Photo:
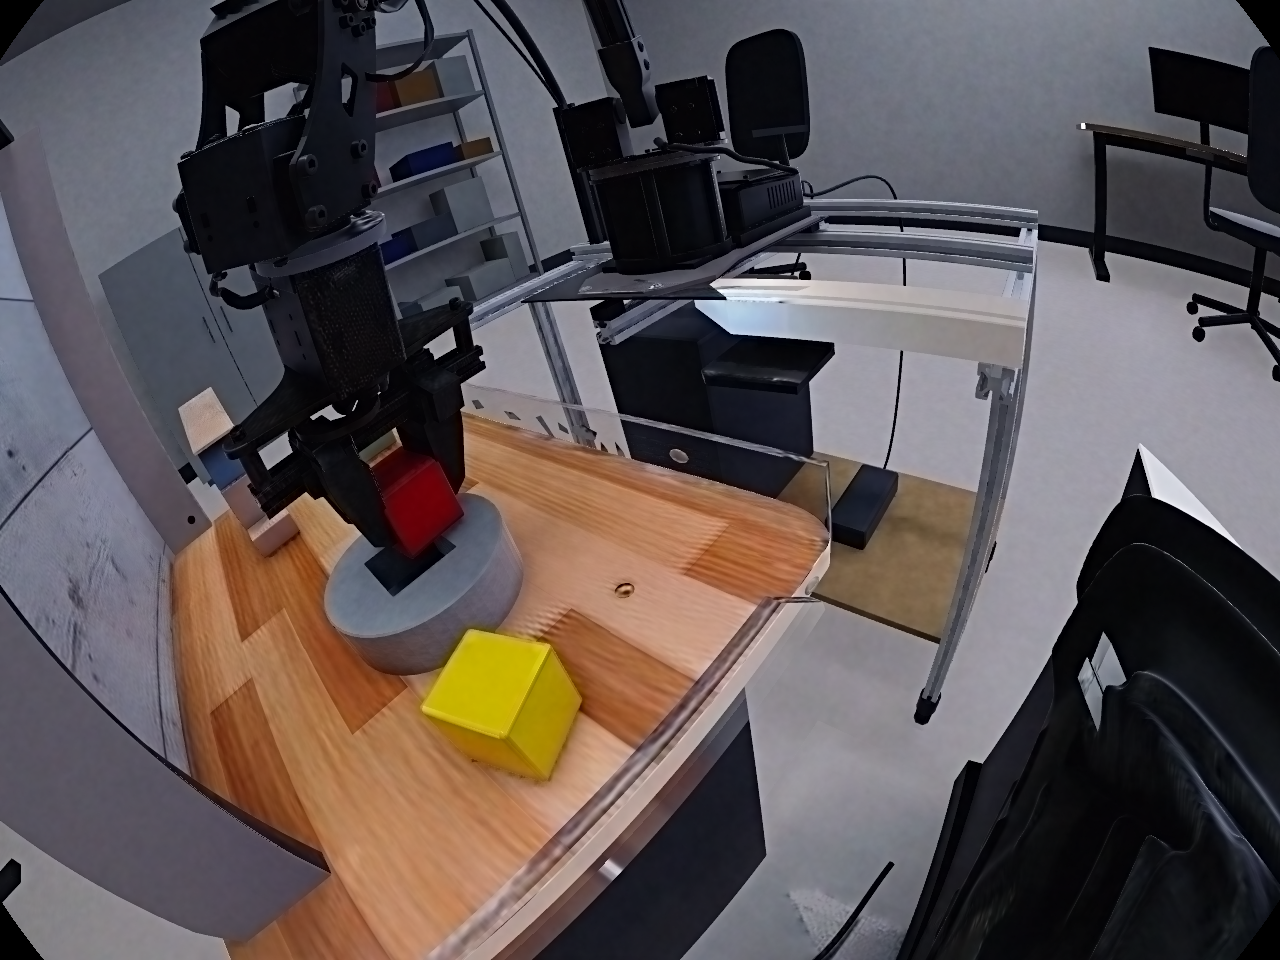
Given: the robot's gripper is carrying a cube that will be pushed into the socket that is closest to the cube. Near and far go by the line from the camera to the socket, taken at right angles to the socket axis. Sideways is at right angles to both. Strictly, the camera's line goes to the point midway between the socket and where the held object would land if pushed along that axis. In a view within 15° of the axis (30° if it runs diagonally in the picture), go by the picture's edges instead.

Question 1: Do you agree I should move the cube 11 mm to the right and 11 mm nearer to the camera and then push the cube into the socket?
No. That move goes the wrong way. Roll the cube 6° clockwise, as seen from its top. Shift the cube 11 mm to the left and 11 mm nearer to the camera. Then guide it straight in.
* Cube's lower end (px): (421, 528)
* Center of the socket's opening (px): (407, 555)
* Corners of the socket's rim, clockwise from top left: (363, 563), (420, 520), (456, 546), (393, 597)
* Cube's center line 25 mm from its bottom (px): (393, 478)
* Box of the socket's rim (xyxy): [363, 520, 456, 597]
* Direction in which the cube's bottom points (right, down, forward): [0.23, 0.80, 0.55]
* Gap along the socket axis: 1 mm
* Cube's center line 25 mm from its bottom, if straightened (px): (393, 478)
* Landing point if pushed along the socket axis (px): (422, 530)
